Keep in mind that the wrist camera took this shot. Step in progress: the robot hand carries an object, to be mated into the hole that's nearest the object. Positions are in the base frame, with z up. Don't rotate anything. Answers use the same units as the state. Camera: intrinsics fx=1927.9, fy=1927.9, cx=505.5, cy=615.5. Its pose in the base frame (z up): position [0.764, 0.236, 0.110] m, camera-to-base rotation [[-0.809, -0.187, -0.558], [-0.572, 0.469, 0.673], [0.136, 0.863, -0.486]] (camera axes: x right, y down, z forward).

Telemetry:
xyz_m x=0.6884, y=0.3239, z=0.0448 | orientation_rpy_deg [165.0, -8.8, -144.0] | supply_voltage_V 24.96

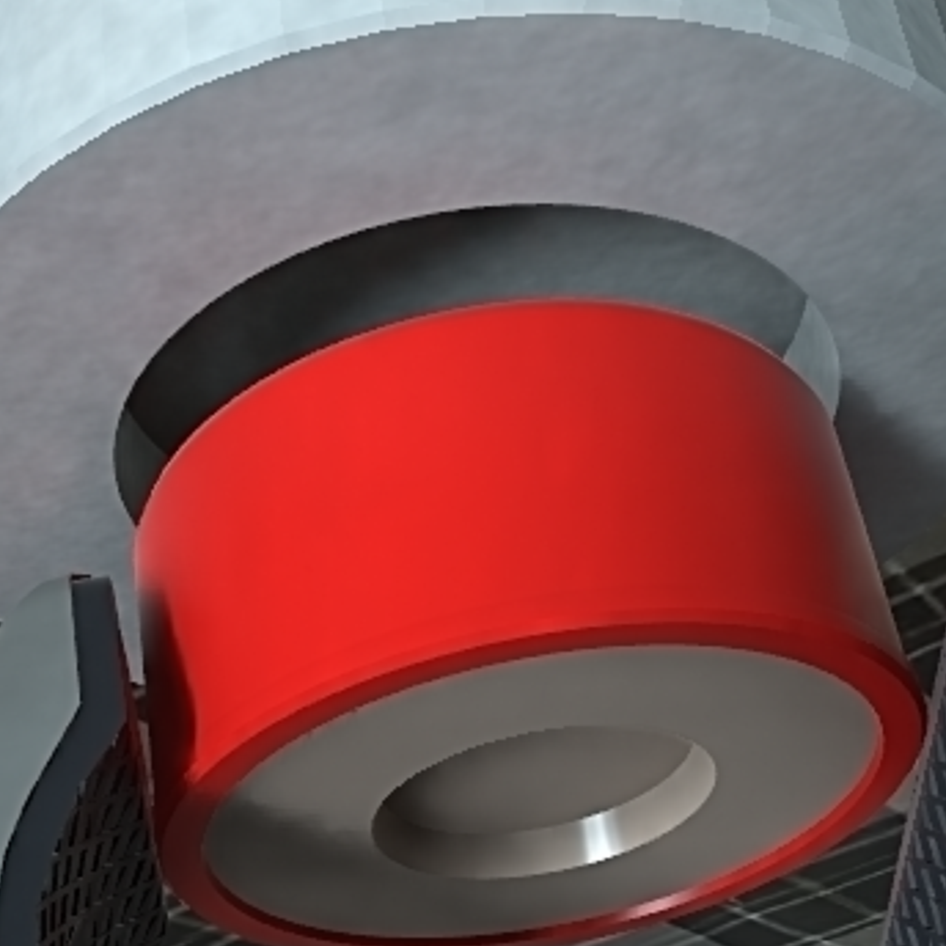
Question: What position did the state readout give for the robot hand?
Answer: x=0.6884, y=0.3239, z=0.0448

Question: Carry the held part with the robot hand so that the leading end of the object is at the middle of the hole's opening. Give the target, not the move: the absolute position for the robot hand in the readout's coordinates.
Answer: x=0.6907, y=0.3207, z=0.0416
